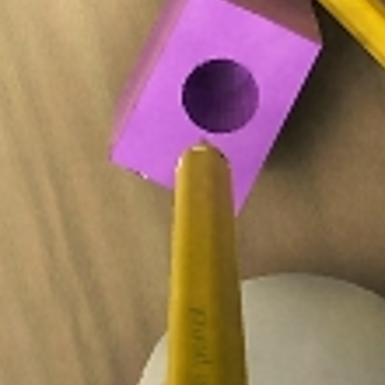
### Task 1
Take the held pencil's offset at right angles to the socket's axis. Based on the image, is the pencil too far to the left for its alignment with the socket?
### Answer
Yes
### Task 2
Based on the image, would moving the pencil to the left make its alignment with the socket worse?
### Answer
Yes
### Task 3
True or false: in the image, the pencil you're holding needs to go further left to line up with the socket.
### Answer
False
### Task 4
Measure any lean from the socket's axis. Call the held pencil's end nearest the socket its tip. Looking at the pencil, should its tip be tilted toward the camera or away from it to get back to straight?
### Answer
toward
